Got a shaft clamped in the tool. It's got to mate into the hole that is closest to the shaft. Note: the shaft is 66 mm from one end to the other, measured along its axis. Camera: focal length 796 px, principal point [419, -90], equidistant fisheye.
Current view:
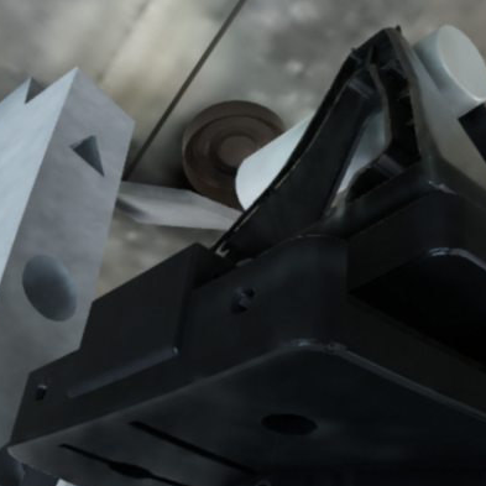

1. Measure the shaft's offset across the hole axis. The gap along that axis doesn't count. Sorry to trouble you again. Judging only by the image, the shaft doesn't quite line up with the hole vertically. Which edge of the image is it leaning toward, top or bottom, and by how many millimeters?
Bottom, 5.0 mm

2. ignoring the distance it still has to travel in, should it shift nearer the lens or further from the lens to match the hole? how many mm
nearer the lens, 3.3 mm

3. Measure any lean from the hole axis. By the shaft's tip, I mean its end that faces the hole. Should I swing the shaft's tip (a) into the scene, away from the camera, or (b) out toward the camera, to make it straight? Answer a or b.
b

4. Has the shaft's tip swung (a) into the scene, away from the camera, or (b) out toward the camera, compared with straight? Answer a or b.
a

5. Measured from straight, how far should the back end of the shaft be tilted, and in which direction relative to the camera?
12°, away from the camera
